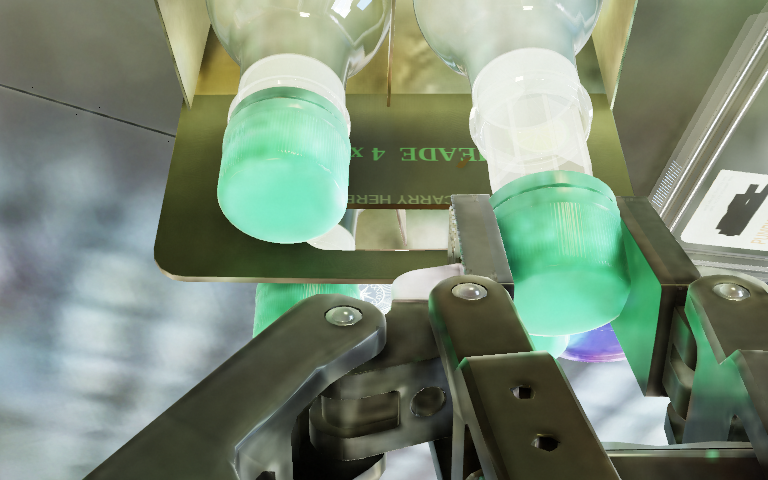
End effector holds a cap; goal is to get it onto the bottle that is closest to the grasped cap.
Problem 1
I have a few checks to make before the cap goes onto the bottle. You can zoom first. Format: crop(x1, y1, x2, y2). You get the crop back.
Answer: crop(420, 100, 660, 340)
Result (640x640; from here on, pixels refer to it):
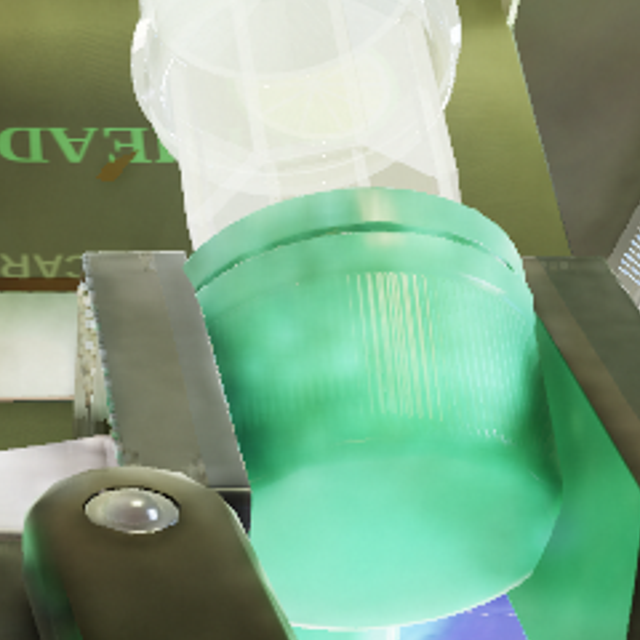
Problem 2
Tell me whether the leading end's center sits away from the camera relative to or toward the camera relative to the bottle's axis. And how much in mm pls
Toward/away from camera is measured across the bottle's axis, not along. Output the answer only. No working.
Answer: 0 mm
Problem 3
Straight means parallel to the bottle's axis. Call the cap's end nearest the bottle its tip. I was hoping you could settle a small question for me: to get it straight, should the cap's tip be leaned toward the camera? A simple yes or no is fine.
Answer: No
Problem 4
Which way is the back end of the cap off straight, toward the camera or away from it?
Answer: Away from the camera, by 5°.
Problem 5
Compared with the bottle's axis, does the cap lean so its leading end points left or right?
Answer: Right
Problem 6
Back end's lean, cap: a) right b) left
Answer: b
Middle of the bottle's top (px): x=327, y=233
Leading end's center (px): x=343, y=298
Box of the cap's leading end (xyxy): [166, 185, 523, 397]
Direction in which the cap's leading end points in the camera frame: [0.00, -0.82, 0.58]
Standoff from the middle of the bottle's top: 7 mm
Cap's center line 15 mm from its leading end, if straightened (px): x=372, y=461
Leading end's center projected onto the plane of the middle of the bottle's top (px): x=330, y=229
